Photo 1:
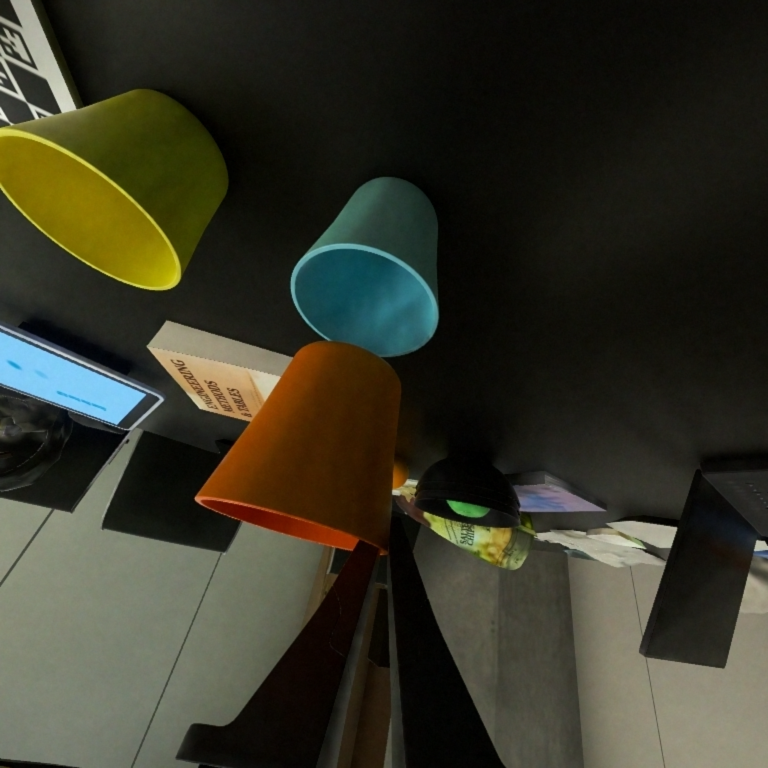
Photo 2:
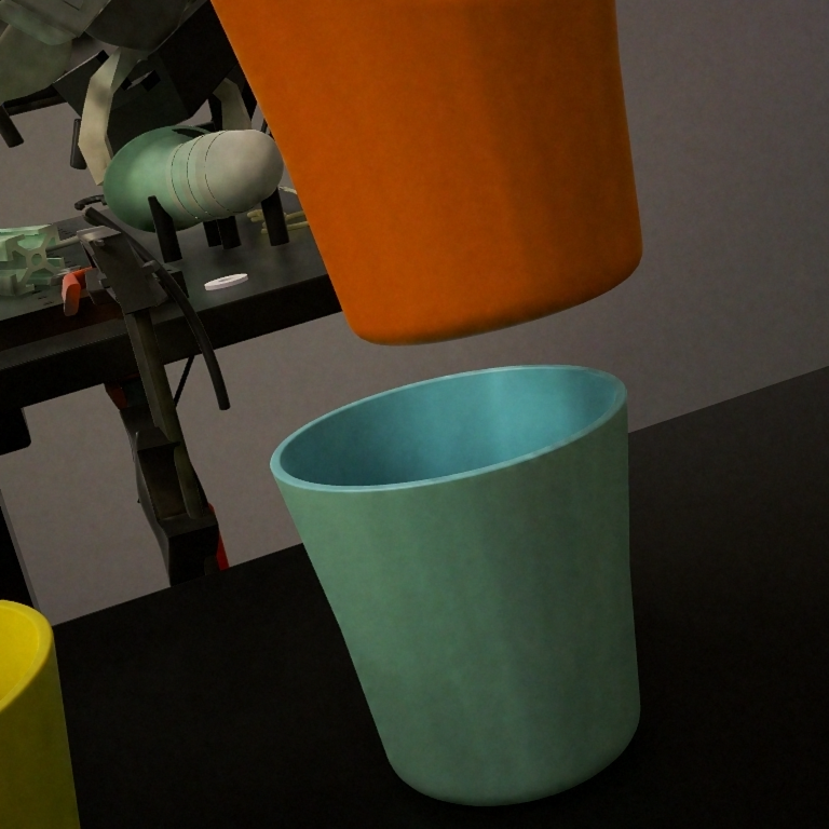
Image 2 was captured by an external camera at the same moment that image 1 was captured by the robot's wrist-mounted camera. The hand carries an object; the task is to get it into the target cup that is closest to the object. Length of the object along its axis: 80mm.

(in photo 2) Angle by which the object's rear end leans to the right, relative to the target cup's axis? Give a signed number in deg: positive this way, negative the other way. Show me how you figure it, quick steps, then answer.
Leading end at (499, 306)
50 mm back along its center line: (434, 55)
If it were straight, that would be at (448, 51)
The difference has a component of 14.2 px to the left
At about 5.28 px/mm, that's 14.2 / 5.28 = 2.7 mm
Its rear end leans asin(2.7 / 50) = 3° that way, so its leading end points to the right
Answer: -3

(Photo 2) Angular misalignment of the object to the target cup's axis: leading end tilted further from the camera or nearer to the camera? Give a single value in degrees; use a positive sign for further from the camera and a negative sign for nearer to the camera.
-2

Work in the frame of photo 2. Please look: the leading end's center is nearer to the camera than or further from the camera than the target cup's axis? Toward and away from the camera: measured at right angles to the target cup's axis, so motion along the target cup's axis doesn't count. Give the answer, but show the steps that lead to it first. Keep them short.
Photo 2: leading end at (499, 306), target cup at (446, 420)
Photo 1: leading end at (349, 373), target cup at (363, 311)
Let g be the gap along the axis, d the offset away from photo 2's camera, and s the offset to the right in photo 2
s ≈ 15.8 mm
In photo 2 it looks 20.2 mm out along the axis: 0.96 g + 0.28 d - 0.01 s = 20.2
In photo 1 it looks 34.0 mm out along the axis: 0.75 g - 0.54 d + 0.39 s = 34.0
Solving: g = 25.8 mm, d = -15.7 mm
Answer: nearer
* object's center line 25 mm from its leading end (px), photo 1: (335, 413)
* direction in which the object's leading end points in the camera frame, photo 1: [0.22, -0.81, 0.54]
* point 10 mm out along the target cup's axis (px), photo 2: (436, 377)
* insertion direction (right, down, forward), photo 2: [0.21, 0.94, 0.27]
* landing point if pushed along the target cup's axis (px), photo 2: (523, 426)
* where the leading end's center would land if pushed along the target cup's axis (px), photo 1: (360, 337)

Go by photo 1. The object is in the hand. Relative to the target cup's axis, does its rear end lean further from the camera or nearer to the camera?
nearer

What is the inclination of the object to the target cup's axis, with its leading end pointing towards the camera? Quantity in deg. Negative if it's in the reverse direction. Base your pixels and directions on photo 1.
-3
